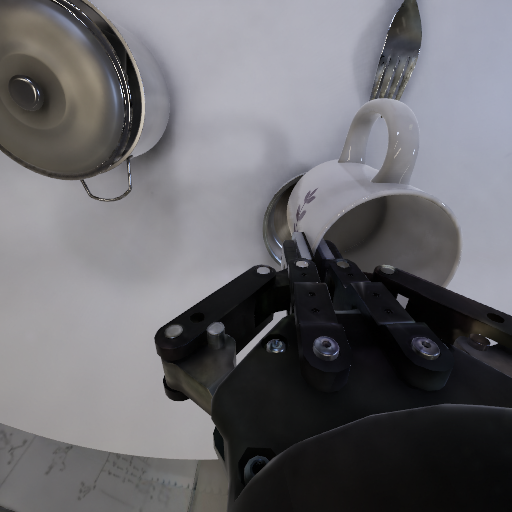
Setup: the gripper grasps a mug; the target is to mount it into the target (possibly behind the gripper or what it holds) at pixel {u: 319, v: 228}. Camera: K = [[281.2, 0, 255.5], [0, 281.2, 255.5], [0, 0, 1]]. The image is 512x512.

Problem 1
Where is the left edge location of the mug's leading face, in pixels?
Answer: (286, 210)
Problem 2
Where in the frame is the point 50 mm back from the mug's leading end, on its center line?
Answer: (355, 233)
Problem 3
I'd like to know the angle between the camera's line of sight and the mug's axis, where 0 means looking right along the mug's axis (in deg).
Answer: 24°
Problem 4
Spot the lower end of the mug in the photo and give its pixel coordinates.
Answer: (335, 210)
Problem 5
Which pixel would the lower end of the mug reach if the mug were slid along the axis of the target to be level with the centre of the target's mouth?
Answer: (335, 210)
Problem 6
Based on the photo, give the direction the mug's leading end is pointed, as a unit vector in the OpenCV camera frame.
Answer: [-0.01, -0.45, 0.89]
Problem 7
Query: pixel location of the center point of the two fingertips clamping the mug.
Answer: (303, 246)
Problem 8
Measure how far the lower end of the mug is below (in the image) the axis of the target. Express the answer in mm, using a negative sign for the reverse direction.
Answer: -16.3
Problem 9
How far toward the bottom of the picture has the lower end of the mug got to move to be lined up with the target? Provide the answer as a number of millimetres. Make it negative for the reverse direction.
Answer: +16.3
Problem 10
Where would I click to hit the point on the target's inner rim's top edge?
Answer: (325, 173)
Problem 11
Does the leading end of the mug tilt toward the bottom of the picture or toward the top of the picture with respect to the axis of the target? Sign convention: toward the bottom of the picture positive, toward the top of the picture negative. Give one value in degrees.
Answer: +1
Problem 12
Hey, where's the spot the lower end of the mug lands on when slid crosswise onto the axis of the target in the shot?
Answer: (319, 228)
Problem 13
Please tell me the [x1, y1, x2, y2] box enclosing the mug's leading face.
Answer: [286, 159, 385, 254]
